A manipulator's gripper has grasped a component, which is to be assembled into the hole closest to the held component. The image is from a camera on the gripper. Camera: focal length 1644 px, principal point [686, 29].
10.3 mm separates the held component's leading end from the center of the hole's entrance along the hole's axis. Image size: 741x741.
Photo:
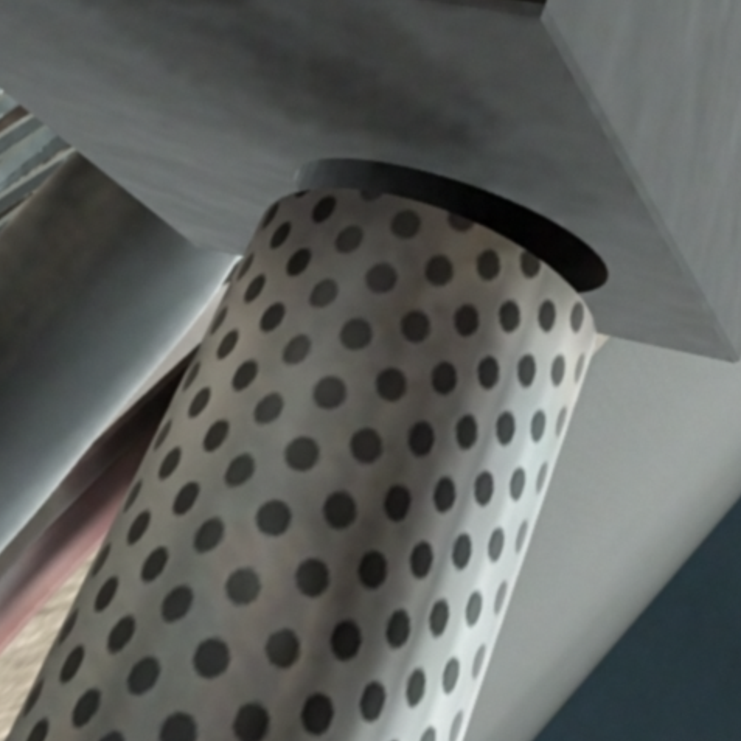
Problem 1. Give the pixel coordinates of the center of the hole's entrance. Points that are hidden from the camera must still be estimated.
[451, 230]
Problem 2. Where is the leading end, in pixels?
[427, 288]
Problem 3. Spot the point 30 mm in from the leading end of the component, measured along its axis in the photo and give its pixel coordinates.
[297, 601]
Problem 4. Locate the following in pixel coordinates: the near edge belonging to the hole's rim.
[468, 183]
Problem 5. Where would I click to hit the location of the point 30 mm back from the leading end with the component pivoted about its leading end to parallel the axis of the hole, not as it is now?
[310, 616]
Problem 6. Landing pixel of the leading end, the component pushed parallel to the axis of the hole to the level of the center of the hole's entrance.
[462, 188]
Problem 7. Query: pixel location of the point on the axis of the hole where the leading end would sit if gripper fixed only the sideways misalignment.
[418, 323]
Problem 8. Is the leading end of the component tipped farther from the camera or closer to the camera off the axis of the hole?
Farther
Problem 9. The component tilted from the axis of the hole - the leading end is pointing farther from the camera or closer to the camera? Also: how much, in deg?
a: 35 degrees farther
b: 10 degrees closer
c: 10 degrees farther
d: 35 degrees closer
c
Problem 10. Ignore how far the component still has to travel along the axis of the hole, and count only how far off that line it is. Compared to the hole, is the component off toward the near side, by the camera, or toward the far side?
Toward the near side, 15.2 mm.
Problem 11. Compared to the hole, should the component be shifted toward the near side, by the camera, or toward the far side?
Toward the far side, 15.2 mm.
